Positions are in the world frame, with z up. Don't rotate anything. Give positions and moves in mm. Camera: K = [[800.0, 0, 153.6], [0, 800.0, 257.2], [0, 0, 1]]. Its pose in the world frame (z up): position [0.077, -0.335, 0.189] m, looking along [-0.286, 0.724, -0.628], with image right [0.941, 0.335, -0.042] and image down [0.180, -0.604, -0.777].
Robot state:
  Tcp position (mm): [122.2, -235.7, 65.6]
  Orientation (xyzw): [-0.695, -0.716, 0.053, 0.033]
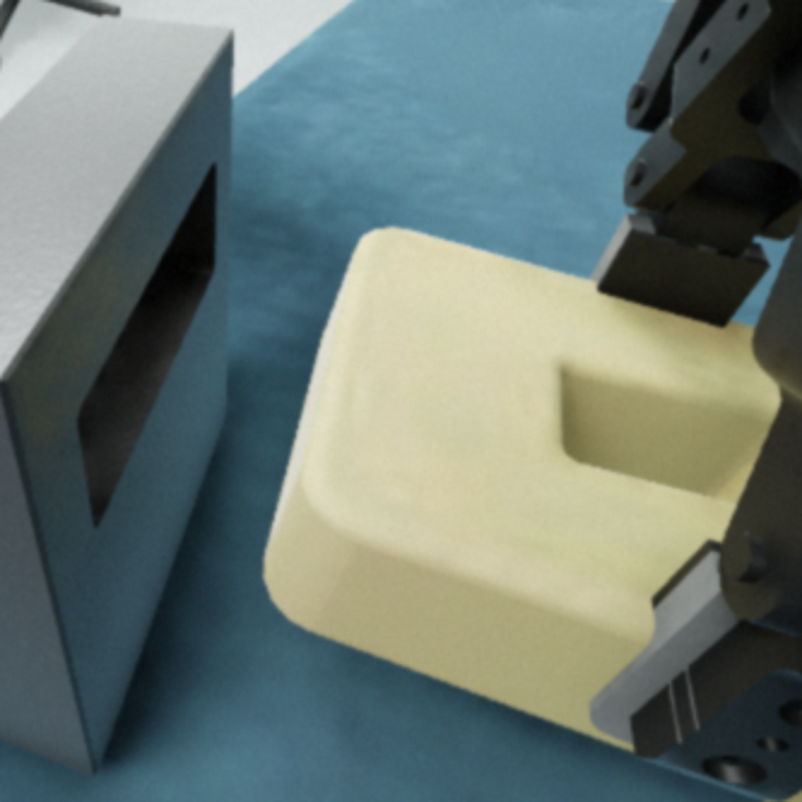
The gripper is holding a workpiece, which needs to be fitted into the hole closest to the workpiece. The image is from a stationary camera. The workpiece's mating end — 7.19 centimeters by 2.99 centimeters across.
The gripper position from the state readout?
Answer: [122.2, -235.7, 65.6]
